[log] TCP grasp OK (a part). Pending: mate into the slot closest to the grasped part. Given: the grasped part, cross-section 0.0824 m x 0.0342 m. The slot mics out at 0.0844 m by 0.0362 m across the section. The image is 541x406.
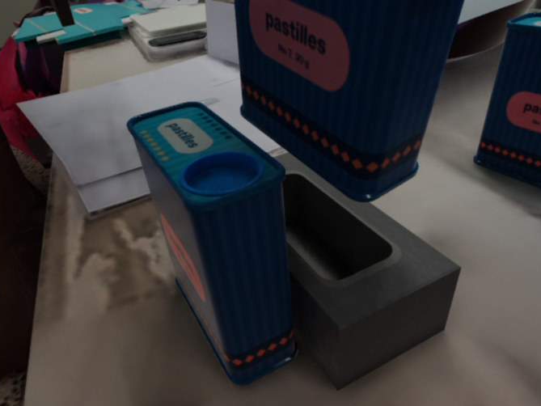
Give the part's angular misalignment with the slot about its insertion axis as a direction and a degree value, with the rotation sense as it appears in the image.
anticlockwise 8 deg

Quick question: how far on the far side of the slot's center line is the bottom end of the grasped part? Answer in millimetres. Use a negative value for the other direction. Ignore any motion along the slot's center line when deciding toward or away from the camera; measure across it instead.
3
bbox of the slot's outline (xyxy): [244, 174, 392, 279]
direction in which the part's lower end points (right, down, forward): [0.03, 0.67, 0.74]
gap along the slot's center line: 40 mm
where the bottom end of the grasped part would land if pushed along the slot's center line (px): [321, 214]
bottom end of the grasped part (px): [320, 138]
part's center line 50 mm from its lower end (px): [330, 13]
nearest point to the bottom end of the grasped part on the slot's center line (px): [307, 142]

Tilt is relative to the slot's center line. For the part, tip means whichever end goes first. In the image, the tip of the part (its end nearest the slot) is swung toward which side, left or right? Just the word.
left
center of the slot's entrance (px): [309, 217]

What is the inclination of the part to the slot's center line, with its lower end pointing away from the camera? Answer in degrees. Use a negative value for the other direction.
9

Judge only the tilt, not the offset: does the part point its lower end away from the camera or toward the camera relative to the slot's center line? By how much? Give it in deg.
away, 9°
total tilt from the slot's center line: 10°
